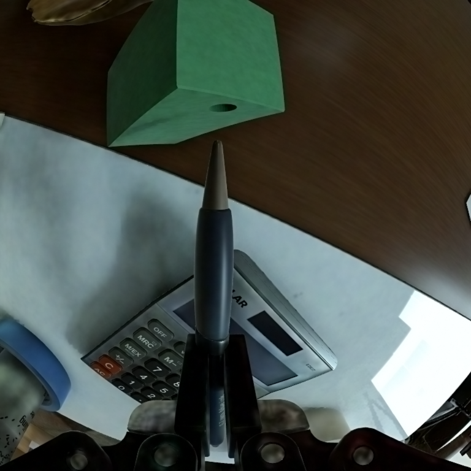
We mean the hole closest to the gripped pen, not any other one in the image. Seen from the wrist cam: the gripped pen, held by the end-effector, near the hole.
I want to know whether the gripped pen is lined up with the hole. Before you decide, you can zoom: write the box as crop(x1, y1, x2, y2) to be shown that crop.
crop(100, 40, 340, 280)
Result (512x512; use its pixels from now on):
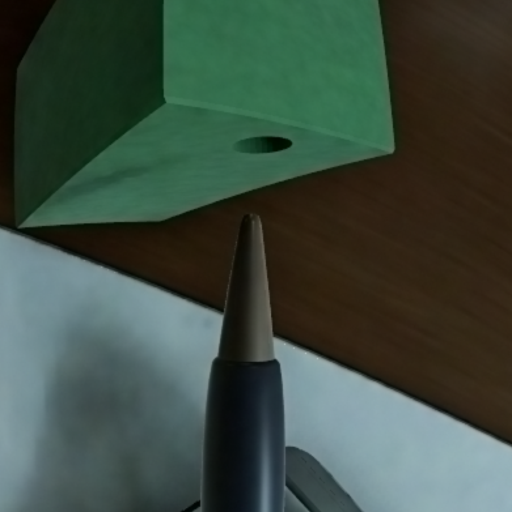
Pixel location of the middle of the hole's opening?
(261, 145)
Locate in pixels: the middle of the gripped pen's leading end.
(251, 213)
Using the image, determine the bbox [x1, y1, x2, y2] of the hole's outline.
[231, 136, 292, 153]
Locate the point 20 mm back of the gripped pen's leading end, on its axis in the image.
(242, 386)
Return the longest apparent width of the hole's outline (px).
61 px
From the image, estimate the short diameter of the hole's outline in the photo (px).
17 px
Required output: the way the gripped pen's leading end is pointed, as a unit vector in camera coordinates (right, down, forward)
[0.06, -0.96, -0.26]
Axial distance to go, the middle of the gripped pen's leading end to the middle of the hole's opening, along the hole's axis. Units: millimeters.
8.8 mm
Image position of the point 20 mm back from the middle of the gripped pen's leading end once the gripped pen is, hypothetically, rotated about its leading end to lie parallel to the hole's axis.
(262, 386)
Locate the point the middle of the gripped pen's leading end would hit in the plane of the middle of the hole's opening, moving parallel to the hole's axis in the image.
(247, 139)
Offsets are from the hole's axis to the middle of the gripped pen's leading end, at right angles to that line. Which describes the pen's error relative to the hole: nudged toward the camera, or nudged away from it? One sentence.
It's nudged toward the camera.
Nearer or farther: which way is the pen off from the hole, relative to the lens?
Nearer
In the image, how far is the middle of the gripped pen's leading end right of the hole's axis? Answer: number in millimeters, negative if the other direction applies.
-1.7
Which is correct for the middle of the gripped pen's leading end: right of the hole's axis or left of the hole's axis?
Left
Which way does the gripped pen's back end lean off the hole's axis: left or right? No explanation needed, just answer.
Left
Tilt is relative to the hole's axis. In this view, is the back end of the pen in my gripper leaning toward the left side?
Yes
